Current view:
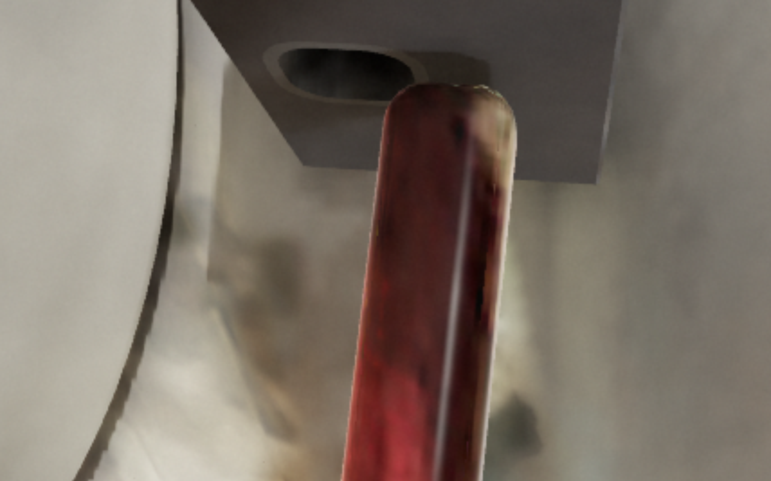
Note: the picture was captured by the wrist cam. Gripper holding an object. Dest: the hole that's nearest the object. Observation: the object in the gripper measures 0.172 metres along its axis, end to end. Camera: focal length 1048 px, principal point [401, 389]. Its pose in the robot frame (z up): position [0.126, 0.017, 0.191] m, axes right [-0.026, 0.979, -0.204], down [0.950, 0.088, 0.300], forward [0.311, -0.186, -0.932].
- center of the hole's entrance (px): [348, 75]
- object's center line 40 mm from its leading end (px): [419, 431]
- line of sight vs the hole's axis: 67°
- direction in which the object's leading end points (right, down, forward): [0.10, -0.99, 0.09]
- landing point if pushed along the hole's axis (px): [457, 68]
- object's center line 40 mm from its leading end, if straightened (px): [417, 431]
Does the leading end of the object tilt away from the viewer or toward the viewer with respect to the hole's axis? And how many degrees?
toward, 1°
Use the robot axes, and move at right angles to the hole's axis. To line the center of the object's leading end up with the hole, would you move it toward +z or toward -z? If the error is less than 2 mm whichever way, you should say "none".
-z
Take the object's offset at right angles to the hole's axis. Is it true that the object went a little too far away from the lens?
No
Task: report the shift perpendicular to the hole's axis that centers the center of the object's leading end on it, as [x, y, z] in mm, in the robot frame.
[1.3, -13.8, -2.7]
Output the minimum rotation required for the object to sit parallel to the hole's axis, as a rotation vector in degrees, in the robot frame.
[0, -1, 0]
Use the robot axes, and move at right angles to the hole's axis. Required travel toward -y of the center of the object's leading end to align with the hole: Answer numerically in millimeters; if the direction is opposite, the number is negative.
13.8
